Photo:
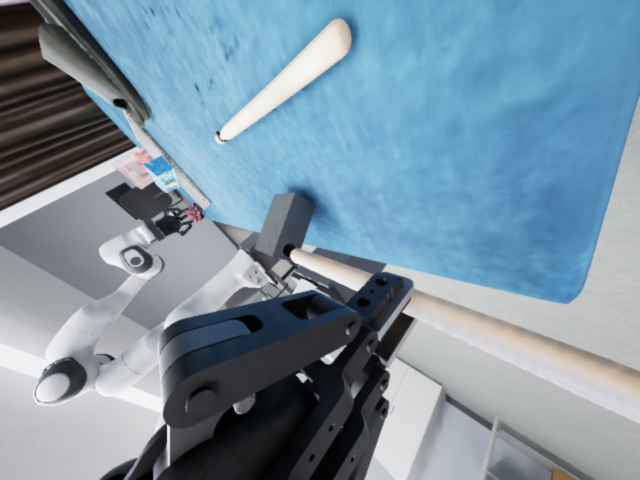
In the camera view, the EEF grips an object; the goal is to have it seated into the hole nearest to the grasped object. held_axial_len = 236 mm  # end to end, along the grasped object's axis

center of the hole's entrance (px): (289, 250)
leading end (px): (294, 254)
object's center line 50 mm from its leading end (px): (325, 267)
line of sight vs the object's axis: 34.8°
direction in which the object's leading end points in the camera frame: [-0.63, -0.16, 0.76]
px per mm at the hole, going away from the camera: 0.7
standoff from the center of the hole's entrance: 1.97 cm
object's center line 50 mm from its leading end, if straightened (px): (326, 265)
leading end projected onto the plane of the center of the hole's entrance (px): (285, 251)
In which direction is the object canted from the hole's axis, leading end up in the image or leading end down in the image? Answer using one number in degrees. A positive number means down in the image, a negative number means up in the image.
-1.9
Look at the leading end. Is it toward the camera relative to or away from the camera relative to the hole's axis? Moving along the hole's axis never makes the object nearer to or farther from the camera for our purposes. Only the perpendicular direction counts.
toward
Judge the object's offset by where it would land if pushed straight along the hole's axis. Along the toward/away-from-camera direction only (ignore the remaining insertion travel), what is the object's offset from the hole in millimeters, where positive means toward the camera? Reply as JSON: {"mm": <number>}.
{"mm": 4.9}
